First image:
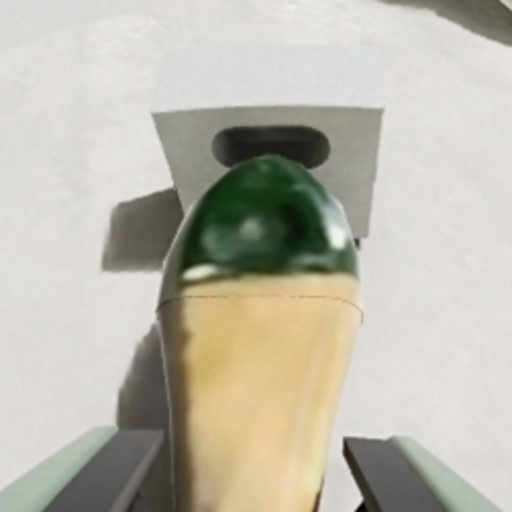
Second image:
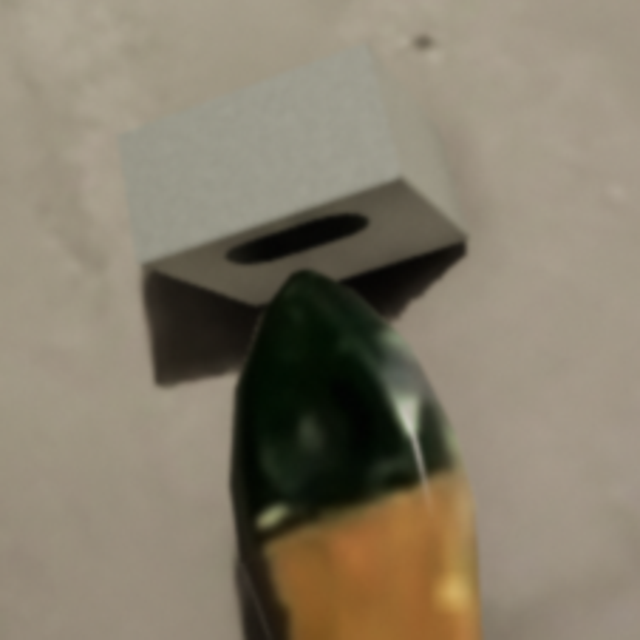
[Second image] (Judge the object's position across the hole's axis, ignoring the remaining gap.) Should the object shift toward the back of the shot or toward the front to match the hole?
Toward the back

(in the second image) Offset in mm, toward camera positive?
2.6 mm

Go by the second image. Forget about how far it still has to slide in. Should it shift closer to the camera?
No
